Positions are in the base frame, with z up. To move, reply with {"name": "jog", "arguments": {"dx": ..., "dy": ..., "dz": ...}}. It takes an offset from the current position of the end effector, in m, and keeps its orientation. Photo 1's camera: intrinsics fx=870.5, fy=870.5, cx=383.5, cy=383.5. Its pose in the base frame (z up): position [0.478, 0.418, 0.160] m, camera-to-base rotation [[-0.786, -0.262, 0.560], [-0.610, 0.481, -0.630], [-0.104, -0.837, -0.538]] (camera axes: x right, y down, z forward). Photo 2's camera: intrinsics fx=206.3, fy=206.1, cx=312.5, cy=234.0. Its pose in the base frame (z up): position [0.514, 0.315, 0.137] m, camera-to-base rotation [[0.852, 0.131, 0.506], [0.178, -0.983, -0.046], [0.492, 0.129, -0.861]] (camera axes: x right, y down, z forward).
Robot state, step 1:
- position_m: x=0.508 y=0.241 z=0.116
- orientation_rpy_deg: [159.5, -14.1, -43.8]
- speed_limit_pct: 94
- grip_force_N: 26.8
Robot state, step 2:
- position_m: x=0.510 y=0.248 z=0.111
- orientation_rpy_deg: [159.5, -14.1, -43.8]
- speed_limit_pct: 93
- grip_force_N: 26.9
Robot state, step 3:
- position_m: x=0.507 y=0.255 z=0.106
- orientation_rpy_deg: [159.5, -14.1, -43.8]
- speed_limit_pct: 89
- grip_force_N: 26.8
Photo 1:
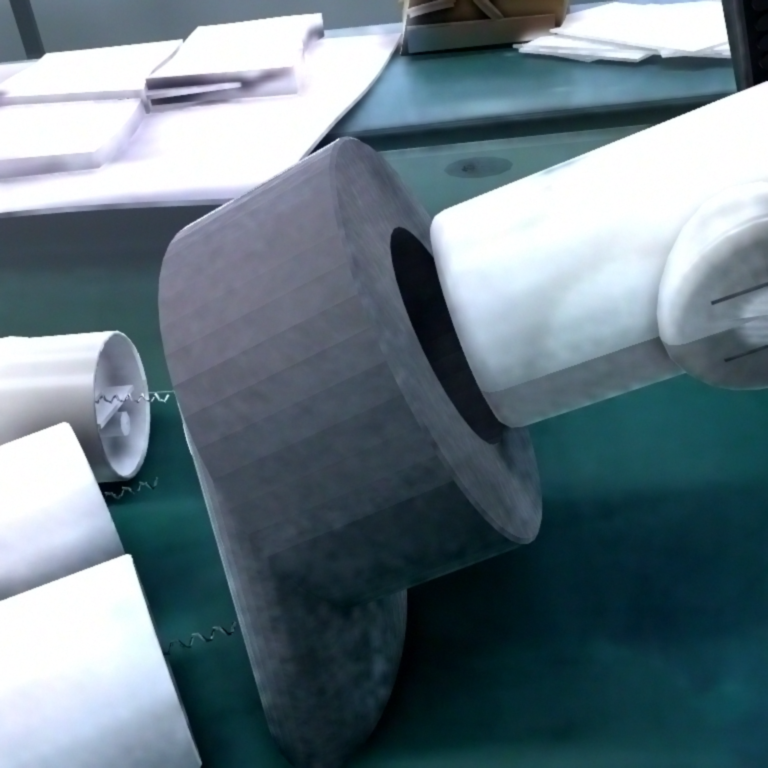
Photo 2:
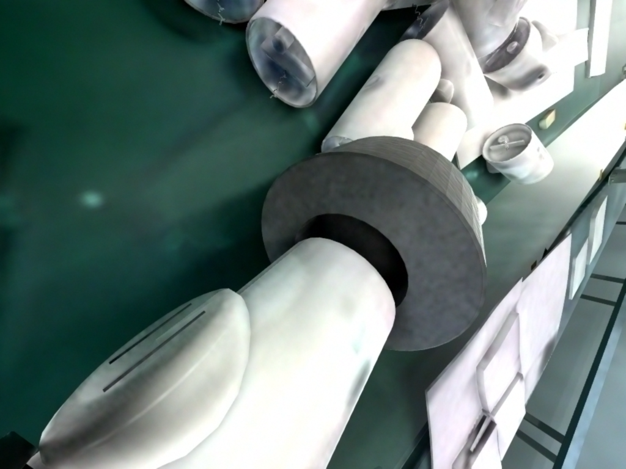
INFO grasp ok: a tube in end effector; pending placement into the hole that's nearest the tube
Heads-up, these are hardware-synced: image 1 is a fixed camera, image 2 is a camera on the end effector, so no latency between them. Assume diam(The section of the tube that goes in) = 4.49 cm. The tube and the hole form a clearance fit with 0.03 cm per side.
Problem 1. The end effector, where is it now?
x=0.507 y=0.255 z=0.106

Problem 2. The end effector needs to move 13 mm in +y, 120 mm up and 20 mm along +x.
{"name": "jog", "arguments": {"dx": 0.020, "dy": 0.013, "dz": 0.120}}
